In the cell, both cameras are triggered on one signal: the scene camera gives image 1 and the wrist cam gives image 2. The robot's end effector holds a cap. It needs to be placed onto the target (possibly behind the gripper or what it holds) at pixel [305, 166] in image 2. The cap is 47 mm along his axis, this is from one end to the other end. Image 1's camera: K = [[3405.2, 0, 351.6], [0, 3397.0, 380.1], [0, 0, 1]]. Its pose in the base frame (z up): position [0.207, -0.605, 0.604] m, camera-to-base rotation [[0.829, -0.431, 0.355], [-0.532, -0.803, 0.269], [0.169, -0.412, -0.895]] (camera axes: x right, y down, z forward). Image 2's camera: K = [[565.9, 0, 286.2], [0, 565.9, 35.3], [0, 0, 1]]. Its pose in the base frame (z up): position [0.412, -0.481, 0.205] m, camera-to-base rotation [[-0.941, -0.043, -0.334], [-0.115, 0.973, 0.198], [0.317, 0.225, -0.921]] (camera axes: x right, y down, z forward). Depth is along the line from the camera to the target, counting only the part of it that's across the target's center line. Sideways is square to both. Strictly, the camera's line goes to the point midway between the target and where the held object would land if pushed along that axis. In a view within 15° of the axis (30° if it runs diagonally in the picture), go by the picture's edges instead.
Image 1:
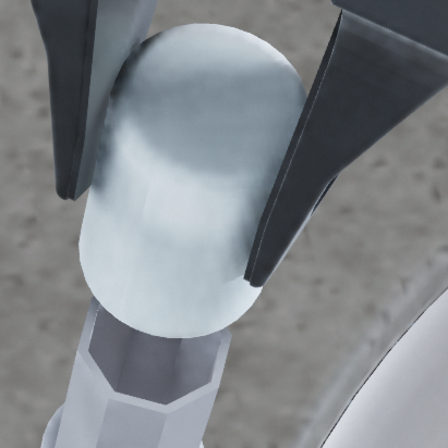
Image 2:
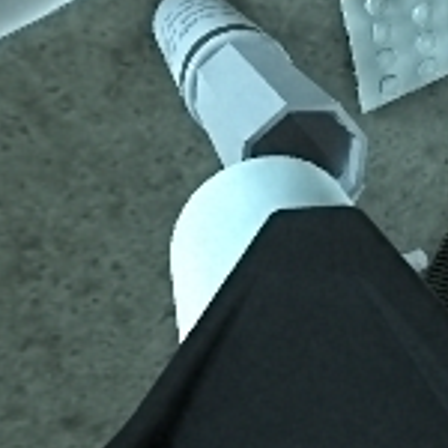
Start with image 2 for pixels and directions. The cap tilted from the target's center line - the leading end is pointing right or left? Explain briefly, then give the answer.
Leading end at (261, 232)
10 mm back along its center line: (277, 273)
If it were straight, that would be at (280, 269)
The difference has a component of 4.8 px left
At about 6.93 px/mm, that's 4.8 / 6.93 = 0.7 mm
Its back end leans asin(0.7 / 10) = 4° that way, so its leading end points right
=> right
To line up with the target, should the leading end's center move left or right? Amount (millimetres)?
right, 12.1 mm
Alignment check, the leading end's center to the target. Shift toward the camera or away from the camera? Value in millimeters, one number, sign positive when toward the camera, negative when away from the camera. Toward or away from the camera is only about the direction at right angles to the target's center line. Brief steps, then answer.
Image 2: leading end at (261, 232), target at (305, 166)
Image 1: leading end at (171, 261), target at (155, 342)
Let g be the gap along the axis, d the offset away from image 2's camera, and s the offset to the right in image 2
s ≈ -12.1 mm
In image 2 it looks 3.7 mm out along the axis: 0.55 g + 0.83 d + 0.09 s = 3.7
In image 1 it looks -0.9 mm across the axis (right is positive): -0.99 d - 0.16 s = -0.9
Solving: g = 4.4 mm, d = 2.9 mm
=> 2.9
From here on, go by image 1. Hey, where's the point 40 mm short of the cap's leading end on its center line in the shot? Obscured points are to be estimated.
(207, 125)
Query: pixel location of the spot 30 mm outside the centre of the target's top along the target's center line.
(178, 258)
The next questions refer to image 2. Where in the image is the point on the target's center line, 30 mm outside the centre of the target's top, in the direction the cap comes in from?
(389, 272)
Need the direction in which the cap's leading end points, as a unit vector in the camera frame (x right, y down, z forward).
[-0.27, -0.28, 0.92]
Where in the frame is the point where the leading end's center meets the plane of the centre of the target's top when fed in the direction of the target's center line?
(254, 218)
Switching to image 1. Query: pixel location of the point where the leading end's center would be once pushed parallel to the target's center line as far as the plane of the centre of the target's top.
(168, 274)
